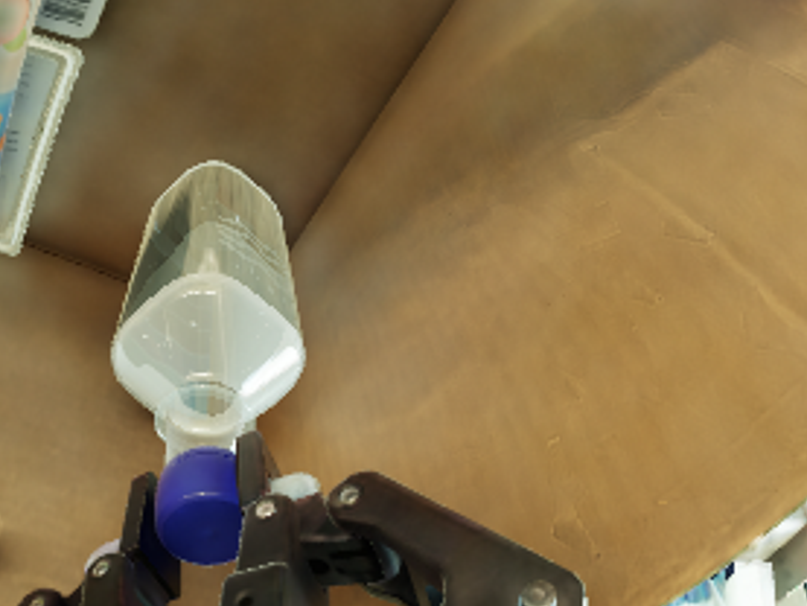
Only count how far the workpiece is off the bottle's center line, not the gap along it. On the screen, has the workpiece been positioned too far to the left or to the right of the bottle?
It has been positioned too far to the right.
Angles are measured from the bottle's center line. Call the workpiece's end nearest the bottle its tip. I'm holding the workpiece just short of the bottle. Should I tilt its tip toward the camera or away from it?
Toward the camera.
